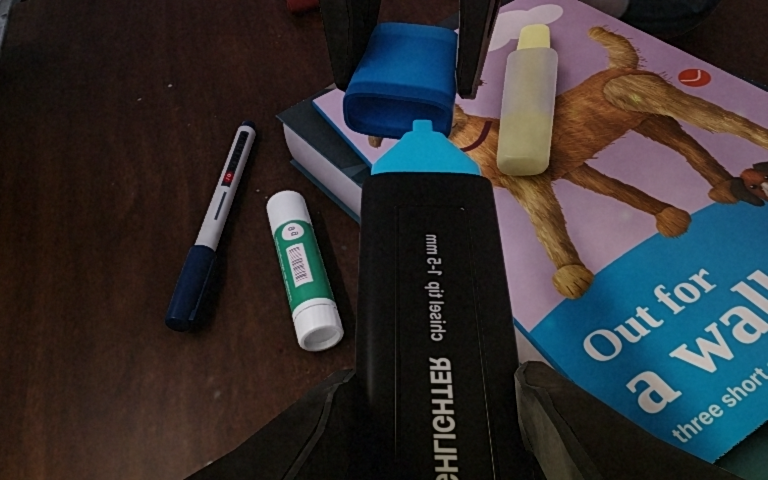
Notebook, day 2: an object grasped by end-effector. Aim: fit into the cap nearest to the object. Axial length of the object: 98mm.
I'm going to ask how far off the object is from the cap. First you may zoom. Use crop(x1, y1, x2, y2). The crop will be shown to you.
crop(280, 0, 570, 290)
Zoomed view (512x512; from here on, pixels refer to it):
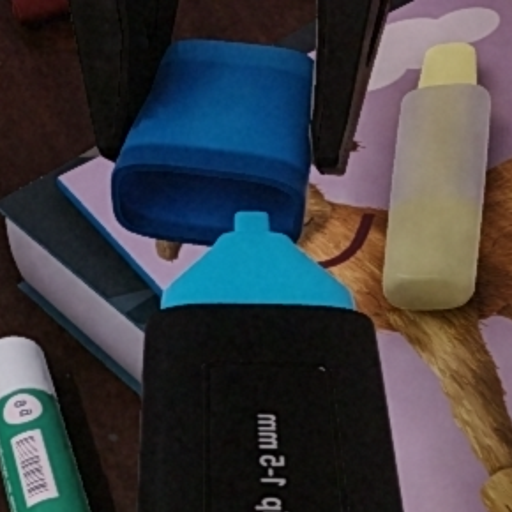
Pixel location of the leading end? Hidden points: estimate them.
(251, 215)
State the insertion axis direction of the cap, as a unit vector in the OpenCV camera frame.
[0.19, -0.78, 0.60]
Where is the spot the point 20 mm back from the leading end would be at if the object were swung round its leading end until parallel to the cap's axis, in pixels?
(227, 320)
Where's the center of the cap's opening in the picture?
(205, 209)
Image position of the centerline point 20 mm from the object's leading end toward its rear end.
(256, 315)
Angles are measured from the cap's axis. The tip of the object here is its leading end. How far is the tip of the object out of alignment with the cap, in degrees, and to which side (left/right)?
9.4 degrees, left
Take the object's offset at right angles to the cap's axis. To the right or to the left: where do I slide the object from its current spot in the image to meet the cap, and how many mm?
To the left, 6.2 mm
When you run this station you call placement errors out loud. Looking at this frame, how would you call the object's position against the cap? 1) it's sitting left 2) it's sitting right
2
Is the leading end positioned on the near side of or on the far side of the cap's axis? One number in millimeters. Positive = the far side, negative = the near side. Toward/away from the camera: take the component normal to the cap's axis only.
-1.9
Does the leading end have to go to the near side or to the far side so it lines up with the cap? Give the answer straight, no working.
far side
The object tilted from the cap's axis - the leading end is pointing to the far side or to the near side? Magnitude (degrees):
5.0 deg to the far side
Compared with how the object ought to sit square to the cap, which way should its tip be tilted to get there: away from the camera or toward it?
Toward it
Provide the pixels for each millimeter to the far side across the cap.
5.6
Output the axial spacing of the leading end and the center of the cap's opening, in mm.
1.2
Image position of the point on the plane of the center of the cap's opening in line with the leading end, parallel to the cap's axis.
(252, 209)
